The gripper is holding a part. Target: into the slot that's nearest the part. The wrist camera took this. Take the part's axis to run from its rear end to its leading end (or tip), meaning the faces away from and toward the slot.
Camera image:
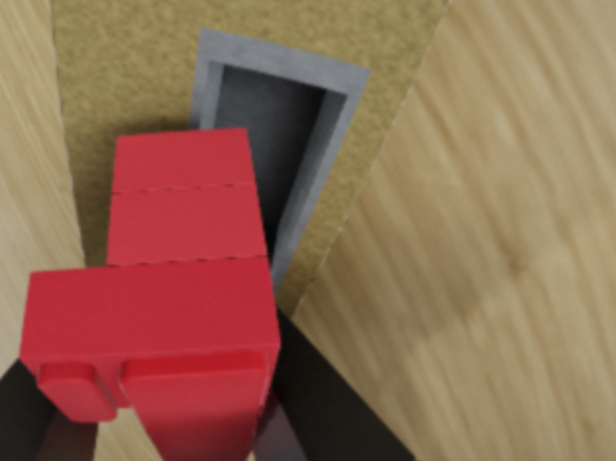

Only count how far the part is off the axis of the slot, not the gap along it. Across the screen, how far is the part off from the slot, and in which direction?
7 mm to the left

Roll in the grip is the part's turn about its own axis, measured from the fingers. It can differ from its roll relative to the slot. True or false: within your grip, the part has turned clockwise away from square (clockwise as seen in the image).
False

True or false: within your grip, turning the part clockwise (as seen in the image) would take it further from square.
False

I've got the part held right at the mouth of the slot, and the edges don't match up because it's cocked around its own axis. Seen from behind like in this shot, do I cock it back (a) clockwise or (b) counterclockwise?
a

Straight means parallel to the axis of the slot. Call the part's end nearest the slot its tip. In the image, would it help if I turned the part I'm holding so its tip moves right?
Yes

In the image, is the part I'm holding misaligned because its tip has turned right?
No

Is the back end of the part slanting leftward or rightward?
It slants rightward.

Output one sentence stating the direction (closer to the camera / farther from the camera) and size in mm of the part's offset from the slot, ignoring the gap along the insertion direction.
The part is 5 mm farther from the camera.

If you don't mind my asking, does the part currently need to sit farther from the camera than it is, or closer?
closer

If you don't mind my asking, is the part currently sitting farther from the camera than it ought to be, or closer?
farther
